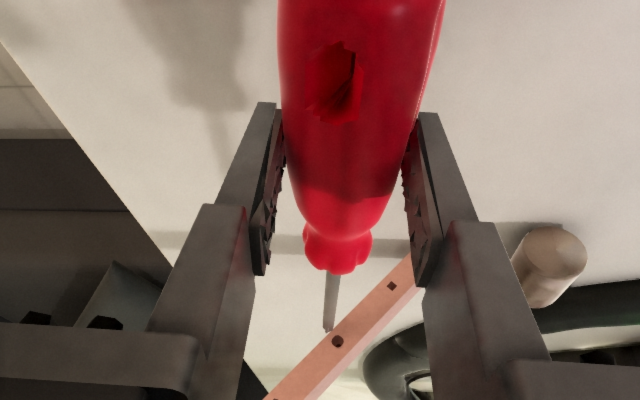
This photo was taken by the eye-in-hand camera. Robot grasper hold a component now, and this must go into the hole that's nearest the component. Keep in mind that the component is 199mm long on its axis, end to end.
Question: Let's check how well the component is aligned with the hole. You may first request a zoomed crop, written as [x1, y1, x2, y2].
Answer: [270, 280, 370, 380]
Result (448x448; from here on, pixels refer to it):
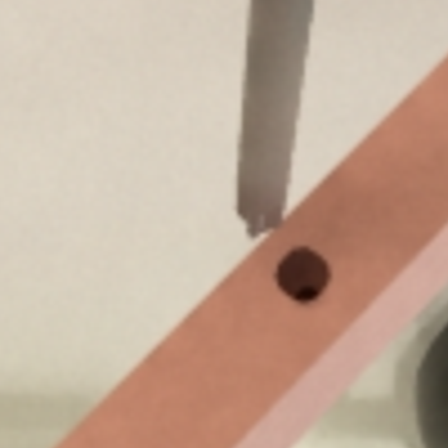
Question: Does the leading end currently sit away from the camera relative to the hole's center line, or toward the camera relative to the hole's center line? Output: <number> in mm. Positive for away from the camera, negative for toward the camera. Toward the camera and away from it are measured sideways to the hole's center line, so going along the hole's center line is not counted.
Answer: 4.2
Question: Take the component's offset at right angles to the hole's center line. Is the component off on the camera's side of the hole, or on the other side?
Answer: the other side
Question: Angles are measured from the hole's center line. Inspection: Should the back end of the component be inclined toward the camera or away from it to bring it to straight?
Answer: The back end should be inclined 3° away from the camera.
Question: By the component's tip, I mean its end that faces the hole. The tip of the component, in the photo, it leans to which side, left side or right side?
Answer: left
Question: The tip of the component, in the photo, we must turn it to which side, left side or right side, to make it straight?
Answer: right
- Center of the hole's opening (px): (302, 274)
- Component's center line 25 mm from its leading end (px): (265, 157)
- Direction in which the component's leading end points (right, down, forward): [-0.02, 0.56, 0.83]
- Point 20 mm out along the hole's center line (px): (293, 217)
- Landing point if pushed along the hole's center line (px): (261, 247)
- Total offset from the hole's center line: 6.0 mm
